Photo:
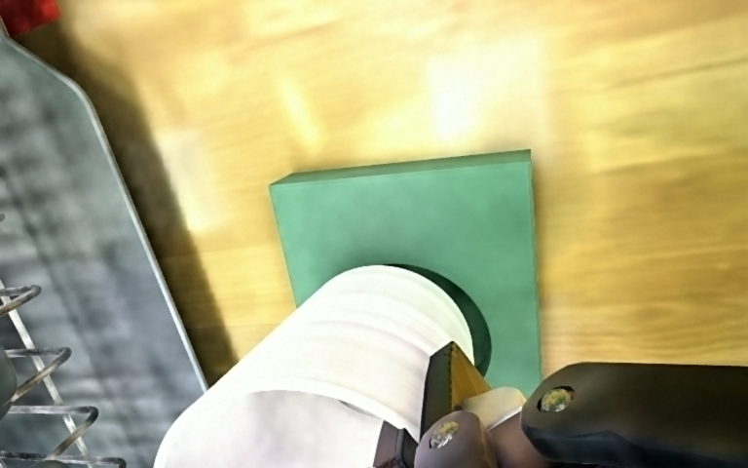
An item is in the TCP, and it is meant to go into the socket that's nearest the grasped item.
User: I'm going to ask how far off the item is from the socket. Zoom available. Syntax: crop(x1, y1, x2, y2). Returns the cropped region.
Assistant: crop(220, 58, 630, 468)
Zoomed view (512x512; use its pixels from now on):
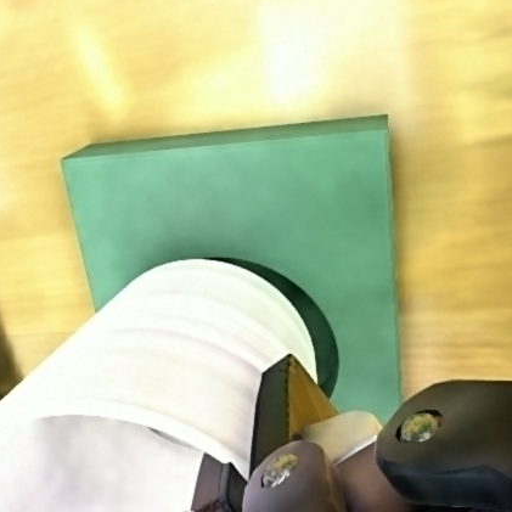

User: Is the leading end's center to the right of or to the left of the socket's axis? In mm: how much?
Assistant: 6.3 mm left

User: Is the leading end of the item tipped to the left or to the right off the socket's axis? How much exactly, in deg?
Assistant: 3 degrees left

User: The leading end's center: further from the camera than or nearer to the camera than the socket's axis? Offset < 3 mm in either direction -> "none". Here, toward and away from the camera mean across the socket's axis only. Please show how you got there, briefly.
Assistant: Leading end at (205,359), socket at (230,353)
Gap along the axis ≈ 15.7 mm
Pushed straight in, it lands at (218,332)
Its miss has a component of 12.9 px nearer to the camera
Scale that way ≈ 2.57 px/mm
Offset = 12.9 / 2.57 = 5.0 mm
Answer: nearer

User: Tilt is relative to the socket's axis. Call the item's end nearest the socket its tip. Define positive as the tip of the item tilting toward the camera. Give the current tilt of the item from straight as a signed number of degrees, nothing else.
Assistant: -7

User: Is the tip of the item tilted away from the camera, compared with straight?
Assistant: Yes
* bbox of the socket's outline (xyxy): [133, 257, 338, 438]
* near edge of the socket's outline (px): (270,268)
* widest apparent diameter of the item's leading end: 217 px
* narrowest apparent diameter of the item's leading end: 189 px
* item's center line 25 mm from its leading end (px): (187,406)
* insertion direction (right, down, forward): [0.29, -0.35, 0.89]
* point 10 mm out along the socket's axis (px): (223,370)
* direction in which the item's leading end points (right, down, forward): [0.21, -0.25, 0.95]
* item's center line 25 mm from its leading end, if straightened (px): (179,413)
